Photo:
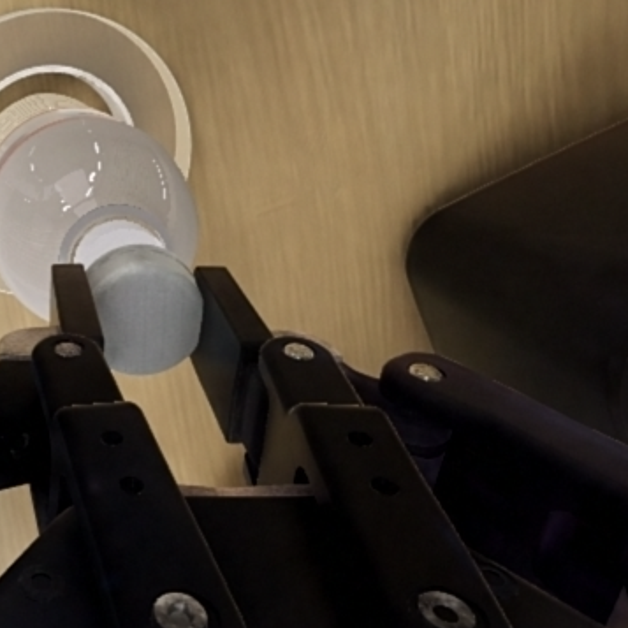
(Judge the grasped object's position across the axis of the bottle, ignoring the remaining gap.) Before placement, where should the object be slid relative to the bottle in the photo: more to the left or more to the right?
It should be slid more to the left.
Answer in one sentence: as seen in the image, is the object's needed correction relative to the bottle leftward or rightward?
Its needed correction is leftward.
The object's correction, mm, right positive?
-1.1 mm
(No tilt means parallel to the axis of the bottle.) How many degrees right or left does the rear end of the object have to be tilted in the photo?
3.3° right.
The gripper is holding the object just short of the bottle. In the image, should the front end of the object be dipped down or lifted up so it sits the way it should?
down
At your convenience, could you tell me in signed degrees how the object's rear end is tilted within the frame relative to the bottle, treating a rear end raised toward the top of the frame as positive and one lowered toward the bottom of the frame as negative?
-7.5°
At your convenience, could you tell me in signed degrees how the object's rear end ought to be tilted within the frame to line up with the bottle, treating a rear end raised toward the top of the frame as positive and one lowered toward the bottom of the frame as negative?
+7.5°
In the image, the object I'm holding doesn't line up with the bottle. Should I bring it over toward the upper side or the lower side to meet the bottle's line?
upper
